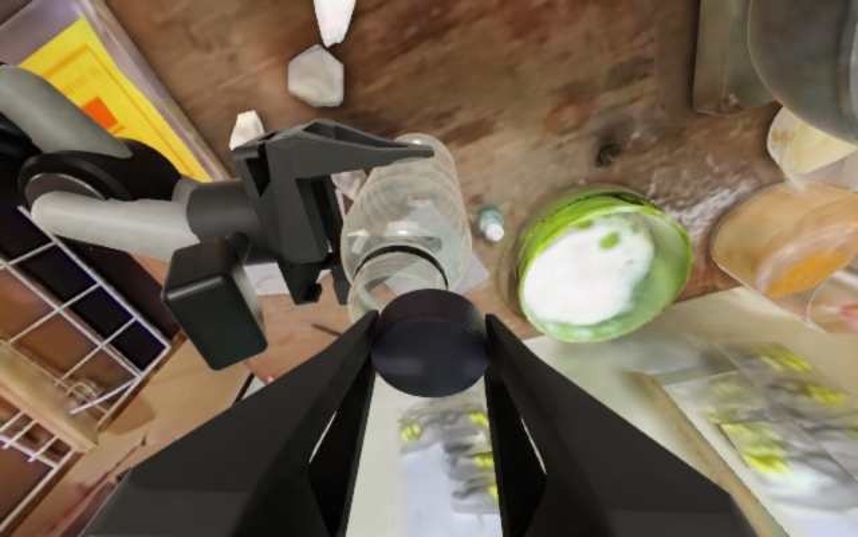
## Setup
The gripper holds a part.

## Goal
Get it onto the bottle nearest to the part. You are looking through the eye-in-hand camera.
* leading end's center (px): (431, 331)
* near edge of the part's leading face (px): (436, 288)
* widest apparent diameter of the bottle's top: 100 px
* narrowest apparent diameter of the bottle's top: 76 px
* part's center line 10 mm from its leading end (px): (430, 353)
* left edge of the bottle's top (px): (347, 309)
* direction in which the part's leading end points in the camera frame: [0.02, -0.54, 0.84]
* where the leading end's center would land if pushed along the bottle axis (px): (431, 320)
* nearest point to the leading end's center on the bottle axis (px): (395, 324)
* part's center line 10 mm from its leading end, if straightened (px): (430, 353)
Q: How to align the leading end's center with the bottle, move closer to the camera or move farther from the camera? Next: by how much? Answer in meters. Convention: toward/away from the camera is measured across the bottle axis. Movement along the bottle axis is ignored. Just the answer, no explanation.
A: 0.0022 m closer
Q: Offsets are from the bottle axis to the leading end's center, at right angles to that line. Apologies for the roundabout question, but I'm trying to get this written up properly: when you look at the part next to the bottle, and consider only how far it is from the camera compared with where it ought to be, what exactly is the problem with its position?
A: It's too far from the camera
